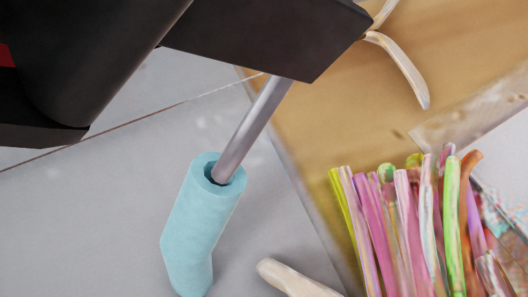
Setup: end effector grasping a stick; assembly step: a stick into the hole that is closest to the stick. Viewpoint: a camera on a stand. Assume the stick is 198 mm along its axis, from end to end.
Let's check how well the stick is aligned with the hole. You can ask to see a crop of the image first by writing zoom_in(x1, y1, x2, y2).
zoom_in(170, 120, 300, 250)
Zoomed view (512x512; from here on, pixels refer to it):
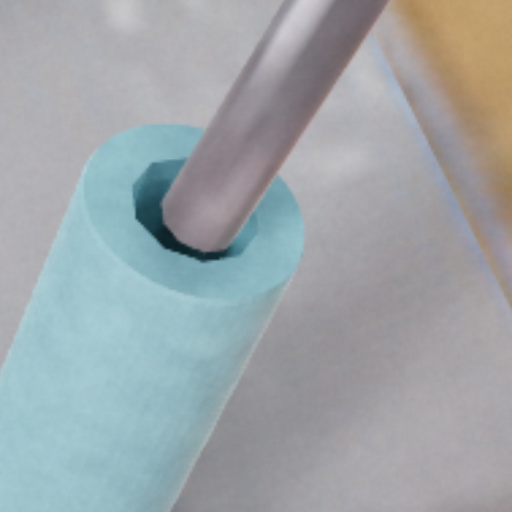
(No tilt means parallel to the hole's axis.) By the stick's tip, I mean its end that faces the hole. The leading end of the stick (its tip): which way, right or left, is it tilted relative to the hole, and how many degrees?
Left, 5°
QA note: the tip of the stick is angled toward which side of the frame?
Left
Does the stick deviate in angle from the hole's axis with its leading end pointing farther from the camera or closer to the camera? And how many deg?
farther, 2°
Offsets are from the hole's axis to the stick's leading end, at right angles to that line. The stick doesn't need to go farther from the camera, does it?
Yes, it does.
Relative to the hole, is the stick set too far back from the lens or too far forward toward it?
Too far forward toward the lens, 4.1 mm.
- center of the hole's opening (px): [195, 208]
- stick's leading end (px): [199, 219]
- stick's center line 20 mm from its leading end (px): [293, 69]
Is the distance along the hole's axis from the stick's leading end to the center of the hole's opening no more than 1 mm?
no
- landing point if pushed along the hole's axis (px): [188, 242]
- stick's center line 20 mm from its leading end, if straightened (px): [276, 54]
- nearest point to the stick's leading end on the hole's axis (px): [206, 185]
